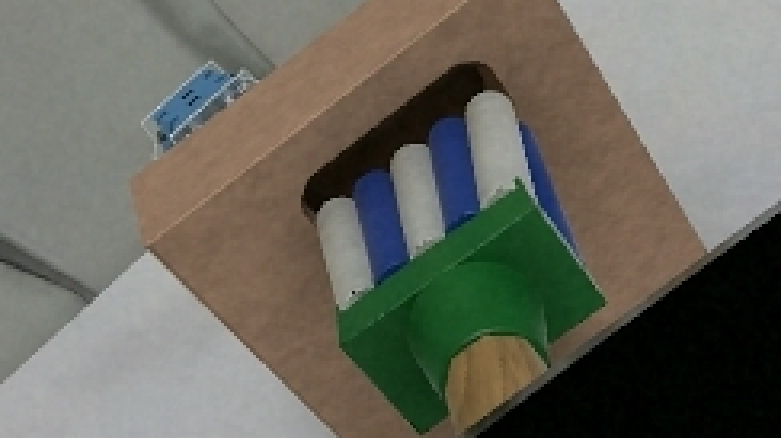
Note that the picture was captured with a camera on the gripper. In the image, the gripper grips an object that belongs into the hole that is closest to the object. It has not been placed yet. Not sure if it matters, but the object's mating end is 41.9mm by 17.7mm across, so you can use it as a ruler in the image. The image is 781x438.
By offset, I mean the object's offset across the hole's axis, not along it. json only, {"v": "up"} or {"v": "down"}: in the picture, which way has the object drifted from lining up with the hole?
{"v": "down"}
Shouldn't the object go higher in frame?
Yes
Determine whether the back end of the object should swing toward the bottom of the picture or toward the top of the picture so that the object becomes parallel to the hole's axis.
down
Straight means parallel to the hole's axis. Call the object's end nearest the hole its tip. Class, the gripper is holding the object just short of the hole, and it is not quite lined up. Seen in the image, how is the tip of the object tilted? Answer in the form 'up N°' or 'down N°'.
down 2°
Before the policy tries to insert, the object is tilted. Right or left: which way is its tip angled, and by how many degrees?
Right, 12 degrees
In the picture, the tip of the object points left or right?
right
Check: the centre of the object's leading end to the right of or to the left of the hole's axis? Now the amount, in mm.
right, 0.8 mm
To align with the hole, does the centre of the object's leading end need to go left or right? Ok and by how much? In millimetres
left, 0.8 mm
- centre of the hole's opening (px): x=411, y=156
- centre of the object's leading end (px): x=425, y=179
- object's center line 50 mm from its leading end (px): x=472, y=312
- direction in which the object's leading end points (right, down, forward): [-0.20, -0.32, 0.93]
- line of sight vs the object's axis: 23°
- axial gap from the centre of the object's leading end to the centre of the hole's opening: 5.4 mm
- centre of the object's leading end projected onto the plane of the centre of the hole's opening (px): x=416, y=168
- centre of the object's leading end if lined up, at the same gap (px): x=421, y=167
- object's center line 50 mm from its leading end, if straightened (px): x=541, y=314
